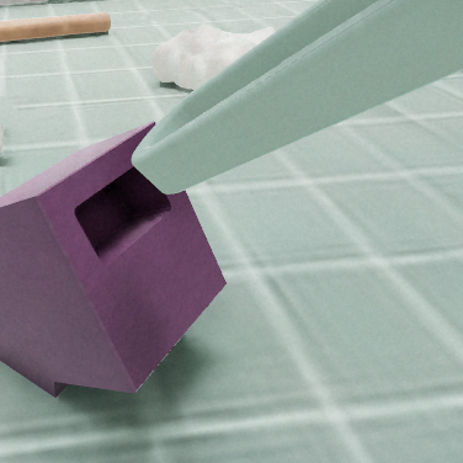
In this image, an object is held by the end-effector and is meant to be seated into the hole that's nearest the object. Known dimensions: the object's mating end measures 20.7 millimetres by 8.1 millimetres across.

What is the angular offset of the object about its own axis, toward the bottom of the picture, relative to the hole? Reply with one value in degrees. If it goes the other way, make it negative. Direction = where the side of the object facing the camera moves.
14.4

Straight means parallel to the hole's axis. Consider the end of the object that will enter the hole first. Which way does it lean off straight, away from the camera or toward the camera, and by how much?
Away from the camera, 10.8°

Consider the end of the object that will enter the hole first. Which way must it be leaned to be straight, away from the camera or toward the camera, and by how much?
Toward the camera, 10.8°

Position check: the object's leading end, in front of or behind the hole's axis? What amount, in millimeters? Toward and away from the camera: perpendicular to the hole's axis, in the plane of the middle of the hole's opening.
in front, 2 mm

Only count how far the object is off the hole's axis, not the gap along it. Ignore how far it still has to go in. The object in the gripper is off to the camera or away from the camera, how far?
To the camera, 2 mm.

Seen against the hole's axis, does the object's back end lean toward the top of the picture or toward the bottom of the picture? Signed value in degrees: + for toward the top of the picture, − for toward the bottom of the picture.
7.9

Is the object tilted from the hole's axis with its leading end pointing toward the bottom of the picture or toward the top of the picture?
down
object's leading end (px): [156, 155]
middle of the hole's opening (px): [127, 209]
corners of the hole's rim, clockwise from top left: [72, 209], [148, 156], [172, 209], [102, 270]
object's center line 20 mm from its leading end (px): [241, 106]
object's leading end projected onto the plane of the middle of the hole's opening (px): [107, 171]
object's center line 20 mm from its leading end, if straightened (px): [262, 121]
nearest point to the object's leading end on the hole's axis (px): [177, 198]
